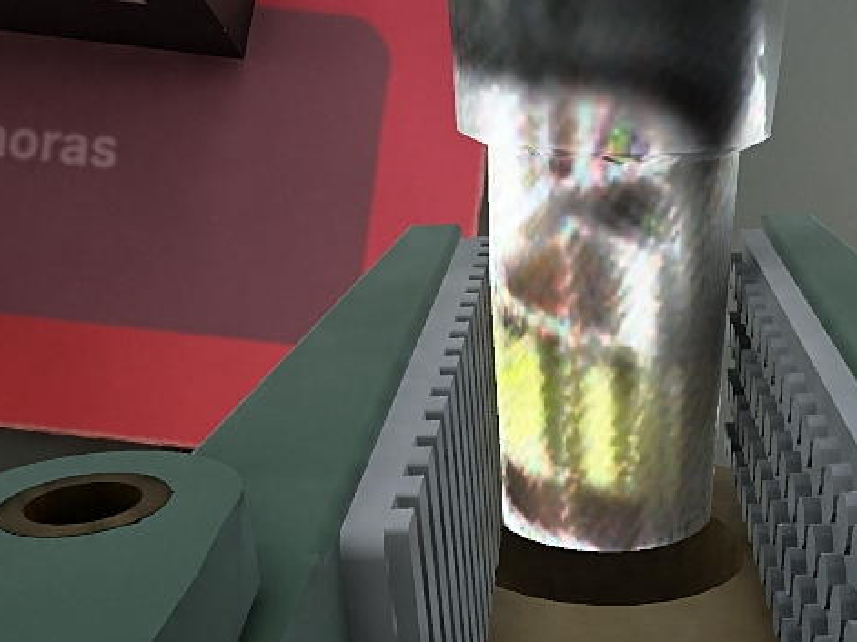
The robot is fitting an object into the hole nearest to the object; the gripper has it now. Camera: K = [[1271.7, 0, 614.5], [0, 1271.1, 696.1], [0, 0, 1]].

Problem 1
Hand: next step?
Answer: Shift the object 6 mm toward the viewer. Then slide it straight in.
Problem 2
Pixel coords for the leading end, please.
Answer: [602, 508]
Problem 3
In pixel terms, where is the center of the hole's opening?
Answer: [597, 542]
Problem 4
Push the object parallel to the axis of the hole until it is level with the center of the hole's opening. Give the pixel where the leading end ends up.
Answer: [602, 517]
